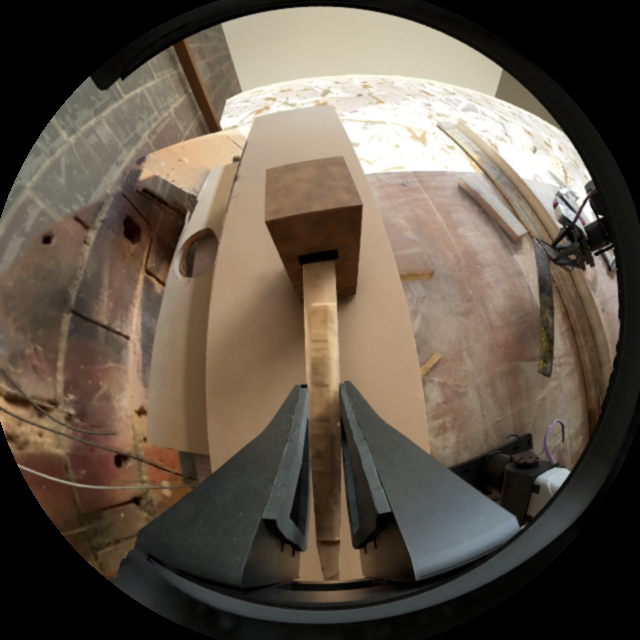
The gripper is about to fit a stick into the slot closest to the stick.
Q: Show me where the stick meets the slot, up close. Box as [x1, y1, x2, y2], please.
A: [240, 210, 390, 360]
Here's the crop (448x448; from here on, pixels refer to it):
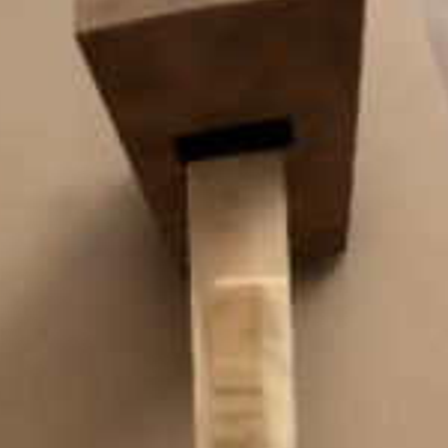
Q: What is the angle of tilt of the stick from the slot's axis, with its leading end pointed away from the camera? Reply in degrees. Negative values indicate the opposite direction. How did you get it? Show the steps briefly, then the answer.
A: Leading end at [237, 157]
30 mm back along its center line: [246, 317]
If it were straight, that would be at [262, 314]
The difference has a component of 0.6 px further from the camera
At about 2.3 px/mm, that's 0.6 / 2.3 = 0.3 mm
Its back end leans asin(0.3 / 30) = 1° that way, so its leading end points nearer to the camera
Final answer: -1
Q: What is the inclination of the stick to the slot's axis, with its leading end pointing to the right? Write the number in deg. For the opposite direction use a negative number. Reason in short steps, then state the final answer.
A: Leading end at [237, 157]
30 mm back along its center line: [246, 317]
If it were straight, that would be at [262, 314]
The difference has a component of 16.6 px to the left
At about 6.36 px/mm, that's 16.6 / 6.36 = 2.6 mm
Its back end leans asin(2.6 / 30) = 5° that way, so its leading end points to the right
Final answer: +5
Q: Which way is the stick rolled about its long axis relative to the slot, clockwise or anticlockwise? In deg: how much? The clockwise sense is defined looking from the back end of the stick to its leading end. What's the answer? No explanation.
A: 3° clockwise
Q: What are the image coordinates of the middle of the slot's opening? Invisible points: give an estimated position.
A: [233, 141]
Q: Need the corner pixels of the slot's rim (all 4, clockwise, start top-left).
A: [168, 137], [293, 116], [295, 145], [178, 165]
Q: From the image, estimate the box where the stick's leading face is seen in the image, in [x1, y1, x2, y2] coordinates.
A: [190, 148, 283, 166]
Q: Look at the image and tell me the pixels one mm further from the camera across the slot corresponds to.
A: 3.3
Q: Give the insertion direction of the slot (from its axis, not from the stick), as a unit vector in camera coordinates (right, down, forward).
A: [-0.13, -0.93, 0.35]
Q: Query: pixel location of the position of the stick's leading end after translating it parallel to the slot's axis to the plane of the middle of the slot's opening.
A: [235, 147]
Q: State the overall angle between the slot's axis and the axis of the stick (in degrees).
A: 5
